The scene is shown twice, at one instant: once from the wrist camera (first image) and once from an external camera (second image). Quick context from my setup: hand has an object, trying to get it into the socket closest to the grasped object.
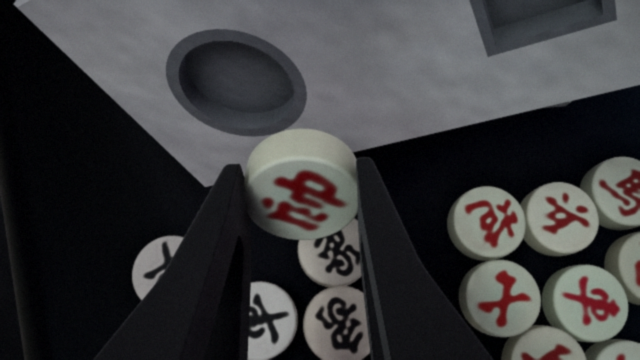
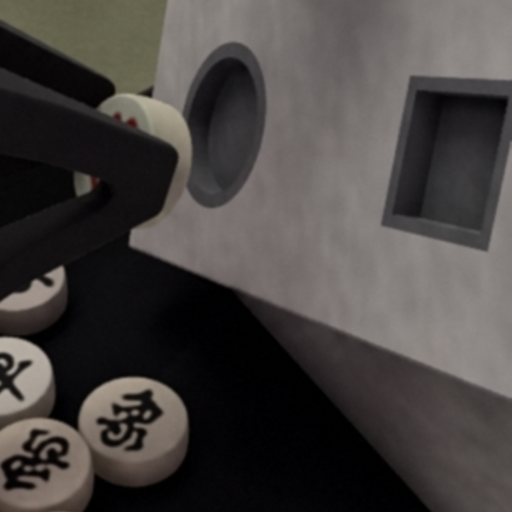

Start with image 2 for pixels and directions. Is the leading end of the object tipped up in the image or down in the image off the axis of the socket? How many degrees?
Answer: 5° down
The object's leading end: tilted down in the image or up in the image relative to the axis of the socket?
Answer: down
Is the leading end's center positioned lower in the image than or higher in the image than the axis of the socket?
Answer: lower
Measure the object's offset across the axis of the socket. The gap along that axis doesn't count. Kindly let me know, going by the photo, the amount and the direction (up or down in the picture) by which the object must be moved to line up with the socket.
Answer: Up, 10.8 mm
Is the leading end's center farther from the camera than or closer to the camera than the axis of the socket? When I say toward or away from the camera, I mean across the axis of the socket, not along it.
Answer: closer
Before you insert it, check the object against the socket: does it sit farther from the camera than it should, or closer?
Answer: Closer
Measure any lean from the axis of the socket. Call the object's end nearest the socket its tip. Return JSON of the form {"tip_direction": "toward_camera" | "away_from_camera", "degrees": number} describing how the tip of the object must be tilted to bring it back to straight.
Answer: {"tip_direction": "toward_camera", "degrees": 11}
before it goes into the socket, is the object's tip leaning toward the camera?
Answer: no
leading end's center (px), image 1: (302, 171)
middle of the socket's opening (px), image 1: (236, 88)
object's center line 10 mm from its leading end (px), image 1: (302, 201)
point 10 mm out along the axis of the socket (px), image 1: (228, 115)
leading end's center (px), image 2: (150, 167)
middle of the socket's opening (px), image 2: (219, 125)
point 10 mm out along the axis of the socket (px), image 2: (181, 120)
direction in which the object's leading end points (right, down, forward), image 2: [0.82, 0.12, 0.57]
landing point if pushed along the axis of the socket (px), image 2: (255, 180)
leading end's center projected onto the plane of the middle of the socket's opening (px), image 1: (316, 96)
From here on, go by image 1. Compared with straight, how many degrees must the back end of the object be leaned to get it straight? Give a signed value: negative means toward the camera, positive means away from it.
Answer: +11°
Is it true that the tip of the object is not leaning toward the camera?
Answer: Yes
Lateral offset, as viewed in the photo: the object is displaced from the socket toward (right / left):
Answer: Right
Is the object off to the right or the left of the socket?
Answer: It's off to the right.
